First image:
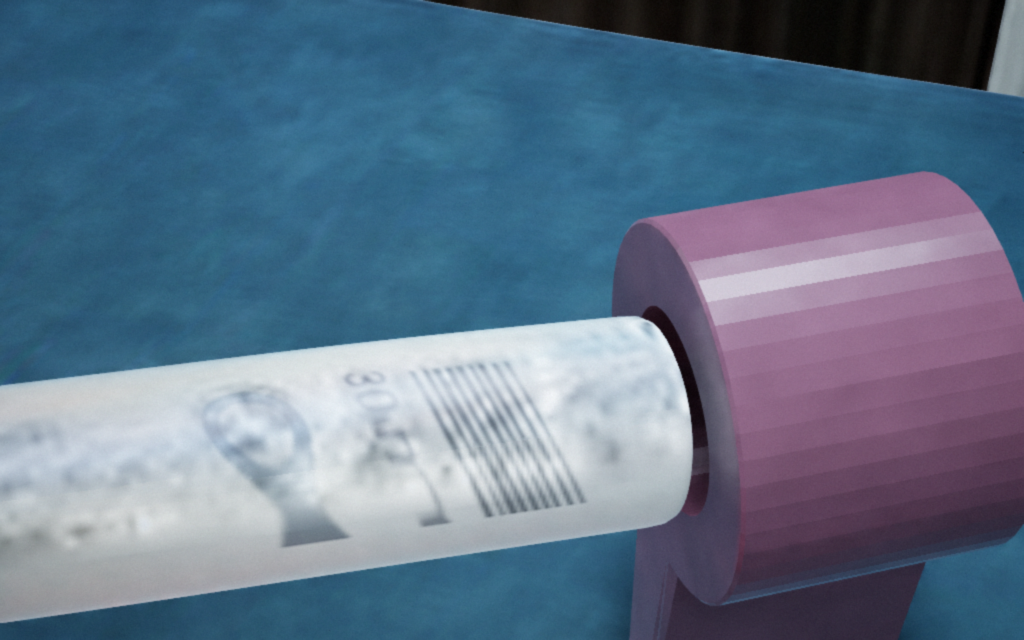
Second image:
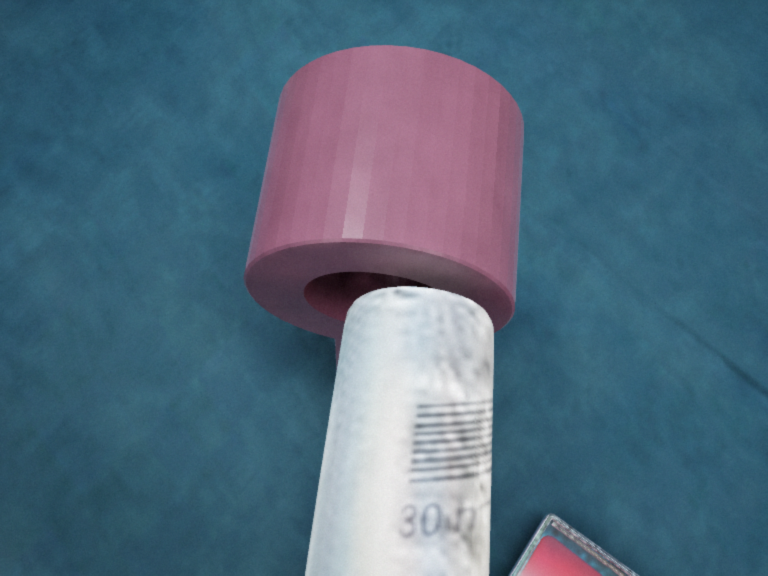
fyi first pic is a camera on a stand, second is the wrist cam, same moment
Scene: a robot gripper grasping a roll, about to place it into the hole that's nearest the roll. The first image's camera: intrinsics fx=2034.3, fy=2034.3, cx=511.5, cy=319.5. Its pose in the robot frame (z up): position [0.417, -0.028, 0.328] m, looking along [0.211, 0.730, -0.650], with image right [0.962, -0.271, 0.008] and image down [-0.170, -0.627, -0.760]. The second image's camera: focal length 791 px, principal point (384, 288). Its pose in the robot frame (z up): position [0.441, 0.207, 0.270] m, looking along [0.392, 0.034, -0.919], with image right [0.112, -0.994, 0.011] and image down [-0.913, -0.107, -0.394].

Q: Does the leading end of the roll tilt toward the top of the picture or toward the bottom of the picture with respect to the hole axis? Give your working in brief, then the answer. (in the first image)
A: Leading end at (657, 418)
50 mm back along its center line: (367, 454)
If it were straight, that would be at (366, 474)
The difference has a component of 18.8 px toward the top of the picture
At about 6.19 px/mm, that's 18.8 / 6.19 = 3.0 mm
Its back end leans asin(3.0 / 50) = 3° that way, so its leading end points toward the bottom of the picture
Answer: Down
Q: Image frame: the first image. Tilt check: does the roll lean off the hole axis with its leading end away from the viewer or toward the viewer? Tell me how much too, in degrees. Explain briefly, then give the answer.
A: If it were straight, the roll would be seen about 74° from end-on
It's seen about 70° from end-on
Its back end leans 74 - 70 = 4° toward the viewer, so its leading end points away from the viewer
Answer: Away, 4°
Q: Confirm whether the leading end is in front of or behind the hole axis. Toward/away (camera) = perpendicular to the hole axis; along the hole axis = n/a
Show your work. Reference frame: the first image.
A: The first image: leading end at (657, 418), hole at (671, 412)
The second image: leading end at (419, 318), hole at (378, 302)
Let g be the gap along the axis, d the offset away from the first image's camera, and s the offset downward in the first image
s ≈ 0.6 mm
In the first image it looks 2.5 mm out along the axis: 0.96 g + 0.28 d = 2.5
In the second image it looks 10.4 mm across the axis (right is positive): -0.67 d + 0.74 s = 10.4
Solving: g = 6.9 mm, d = -14.9 mm
Answer: In front
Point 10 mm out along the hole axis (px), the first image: (617, 422)
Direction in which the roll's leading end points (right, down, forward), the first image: [0.96, -0.10, 0.28]
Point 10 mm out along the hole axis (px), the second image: (373, 339)
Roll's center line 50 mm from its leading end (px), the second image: (400, 531)
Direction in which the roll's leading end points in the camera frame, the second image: [0.10, -0.87, 0.48]
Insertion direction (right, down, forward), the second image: [0.11, -0.91, 0.39]
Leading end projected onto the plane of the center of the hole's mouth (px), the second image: (422, 292)
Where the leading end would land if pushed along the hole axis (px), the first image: (695, 411)
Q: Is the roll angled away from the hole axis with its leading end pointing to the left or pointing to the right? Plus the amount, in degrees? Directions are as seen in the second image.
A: 0°
